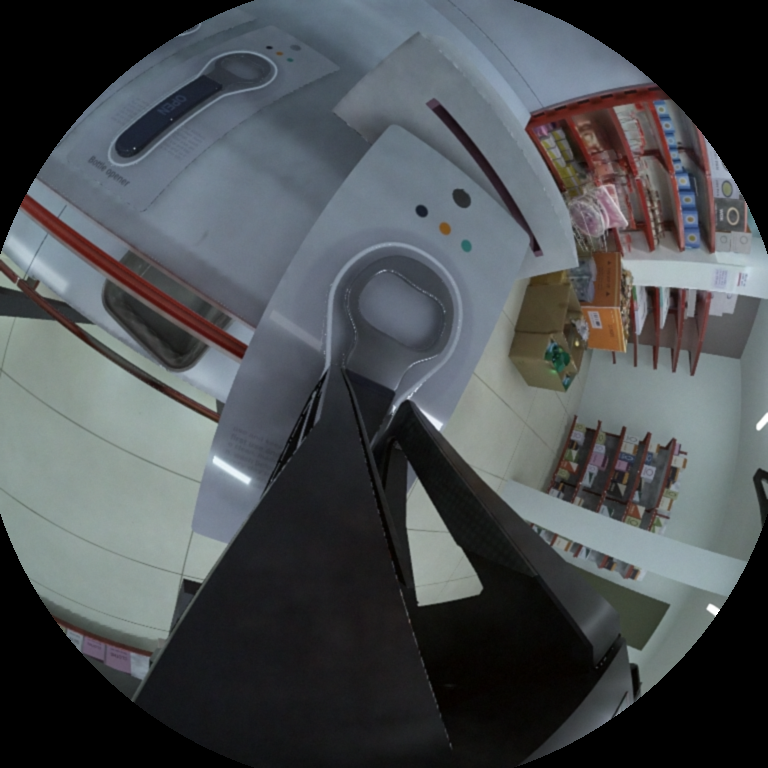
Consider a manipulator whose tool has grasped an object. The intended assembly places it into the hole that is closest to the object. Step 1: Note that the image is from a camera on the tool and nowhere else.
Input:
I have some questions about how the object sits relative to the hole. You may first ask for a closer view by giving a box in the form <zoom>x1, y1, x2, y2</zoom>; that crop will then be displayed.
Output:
<zoom>150, 0, 600, 450</zoom>
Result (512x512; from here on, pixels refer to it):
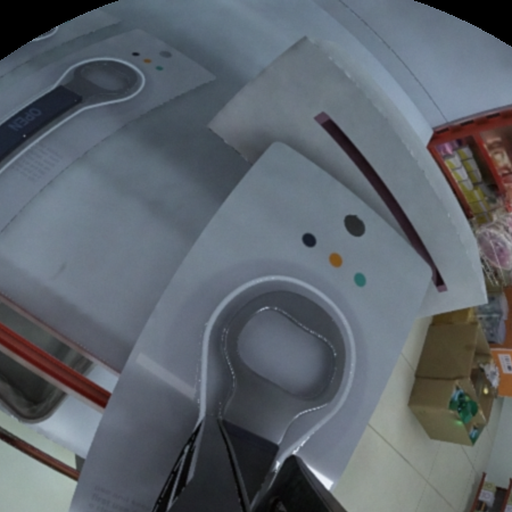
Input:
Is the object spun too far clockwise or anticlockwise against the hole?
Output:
anticlockwise
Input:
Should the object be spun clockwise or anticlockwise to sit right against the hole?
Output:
clockwise
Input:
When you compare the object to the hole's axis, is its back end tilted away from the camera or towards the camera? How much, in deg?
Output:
20.3° away
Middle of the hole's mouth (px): (394, 207)
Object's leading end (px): (365, 204)
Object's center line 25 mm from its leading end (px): (337, 255)
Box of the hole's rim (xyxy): [320, 118, 445, 286]
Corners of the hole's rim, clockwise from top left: (320, 124), (330, 118), (445, 284), (436, 286)
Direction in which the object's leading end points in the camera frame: [0.45, -0.89, -0.05]
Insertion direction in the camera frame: [0.34, -0.88, 0.32]
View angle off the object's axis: 47.2°
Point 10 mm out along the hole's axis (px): (393, 220)
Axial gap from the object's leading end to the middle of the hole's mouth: 5.0 mm
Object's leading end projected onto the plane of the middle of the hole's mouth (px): (367, 199)
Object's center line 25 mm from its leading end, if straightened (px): (354, 239)
